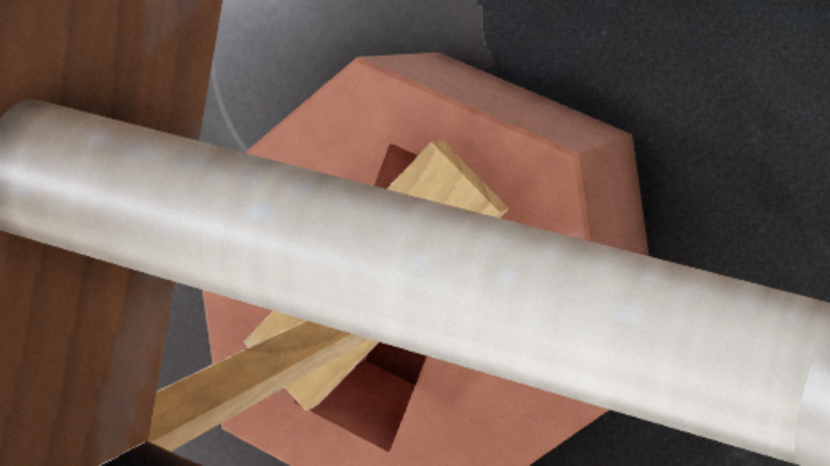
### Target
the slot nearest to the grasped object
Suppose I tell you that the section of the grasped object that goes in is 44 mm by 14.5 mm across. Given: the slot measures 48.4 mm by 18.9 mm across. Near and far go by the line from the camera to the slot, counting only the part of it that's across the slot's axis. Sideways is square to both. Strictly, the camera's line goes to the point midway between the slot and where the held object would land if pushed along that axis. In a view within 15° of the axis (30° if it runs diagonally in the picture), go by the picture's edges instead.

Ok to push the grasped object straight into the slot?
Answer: No. Turn the grasped object 22° counterclockwise, as seen from its rear end. Move the grasped object 4.2 mm down in the image and 8.2 mm farther from the camera. Then push it straight in.
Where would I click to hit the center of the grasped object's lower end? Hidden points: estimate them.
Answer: (379, 274)
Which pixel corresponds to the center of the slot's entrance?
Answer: (389, 298)
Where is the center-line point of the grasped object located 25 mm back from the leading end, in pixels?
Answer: (315, 302)
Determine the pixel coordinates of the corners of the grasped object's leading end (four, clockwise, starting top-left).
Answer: (441, 138), (509, 208), (318, 404), (256, 335)
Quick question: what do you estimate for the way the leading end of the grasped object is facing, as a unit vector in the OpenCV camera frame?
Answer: [0.32, -0.06, 0.95]
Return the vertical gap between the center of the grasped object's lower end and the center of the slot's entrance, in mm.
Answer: 18.4
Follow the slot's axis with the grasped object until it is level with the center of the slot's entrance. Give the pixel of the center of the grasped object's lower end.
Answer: (420, 255)
